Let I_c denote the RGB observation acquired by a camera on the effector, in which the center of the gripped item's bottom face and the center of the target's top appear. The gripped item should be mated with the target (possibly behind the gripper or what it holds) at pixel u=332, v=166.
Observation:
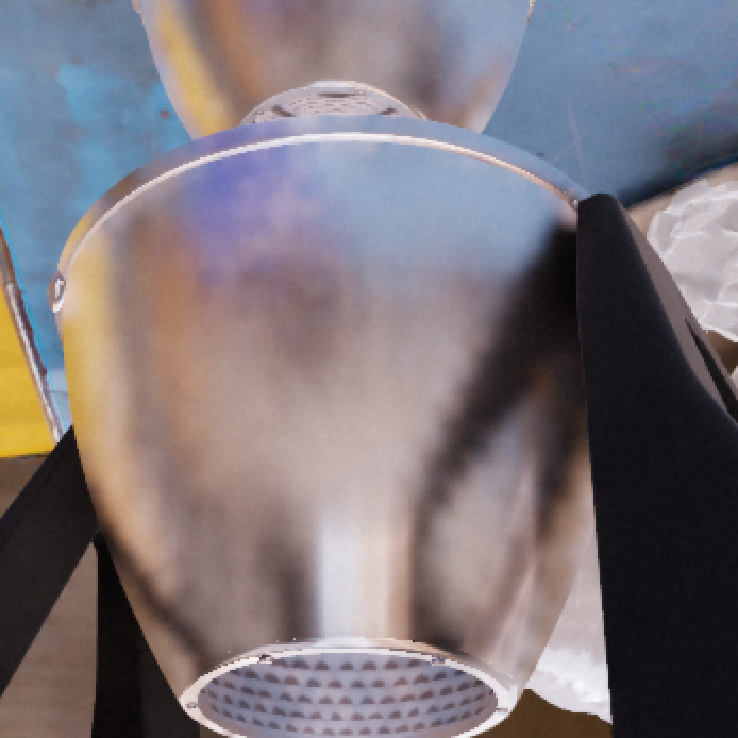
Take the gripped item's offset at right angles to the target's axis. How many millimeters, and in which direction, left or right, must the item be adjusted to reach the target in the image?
2 mm, left

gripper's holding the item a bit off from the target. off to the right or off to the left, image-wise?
to the right

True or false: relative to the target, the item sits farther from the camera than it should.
False

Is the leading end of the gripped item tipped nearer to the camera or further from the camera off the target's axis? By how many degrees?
0°
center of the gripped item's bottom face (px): (345, 324)
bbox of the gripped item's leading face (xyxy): [55, 112, 635, 465]
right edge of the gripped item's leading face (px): (630, 326)
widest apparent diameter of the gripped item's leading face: 580 px
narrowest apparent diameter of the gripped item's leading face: 352 px
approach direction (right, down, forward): [0.02, -0.73, 0.69]
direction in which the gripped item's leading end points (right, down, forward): [0.01, -0.73, 0.68]

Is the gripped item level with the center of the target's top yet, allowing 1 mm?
no
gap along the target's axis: 31 mm
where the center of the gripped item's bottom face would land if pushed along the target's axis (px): (345, 152)
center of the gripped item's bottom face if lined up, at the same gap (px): (329, 337)
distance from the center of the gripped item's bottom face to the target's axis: 3 mm
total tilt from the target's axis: 0°
